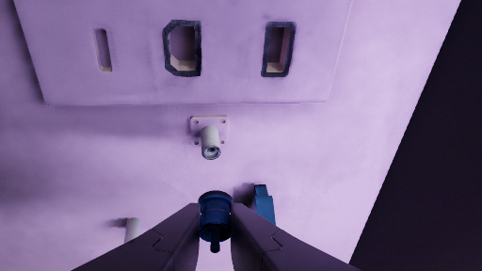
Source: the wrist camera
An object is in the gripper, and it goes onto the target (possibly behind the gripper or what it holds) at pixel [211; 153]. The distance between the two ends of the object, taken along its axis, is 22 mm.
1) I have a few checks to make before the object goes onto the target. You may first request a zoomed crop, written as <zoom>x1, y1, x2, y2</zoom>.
<zoom>120, 81, 310, 271</zoom>
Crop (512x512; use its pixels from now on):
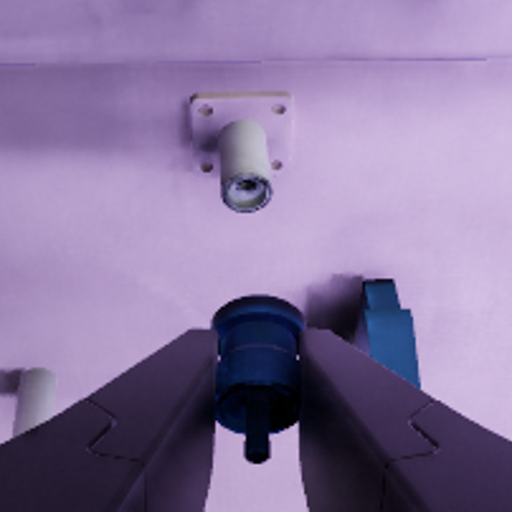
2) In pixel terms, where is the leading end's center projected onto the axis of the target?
[257, 308]
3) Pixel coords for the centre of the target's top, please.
[247, 195]
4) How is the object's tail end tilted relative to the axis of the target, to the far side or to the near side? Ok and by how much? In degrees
2.8° to the far side
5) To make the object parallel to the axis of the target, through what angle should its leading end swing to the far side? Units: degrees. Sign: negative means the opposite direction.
2.8
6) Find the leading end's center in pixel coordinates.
[258, 323]
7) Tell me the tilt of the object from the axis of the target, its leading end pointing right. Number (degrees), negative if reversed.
4.6
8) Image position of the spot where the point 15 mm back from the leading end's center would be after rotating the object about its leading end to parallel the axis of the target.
[266, 408]
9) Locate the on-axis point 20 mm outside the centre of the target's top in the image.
[255, 283]
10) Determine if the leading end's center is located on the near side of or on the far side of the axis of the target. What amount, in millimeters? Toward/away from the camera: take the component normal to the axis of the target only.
3 mm to the far side
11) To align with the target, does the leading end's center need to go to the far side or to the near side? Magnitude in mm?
3 mm to the near side
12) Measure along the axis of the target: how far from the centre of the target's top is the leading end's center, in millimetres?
25 mm
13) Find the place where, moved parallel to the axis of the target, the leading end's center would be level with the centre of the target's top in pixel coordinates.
[248, 210]
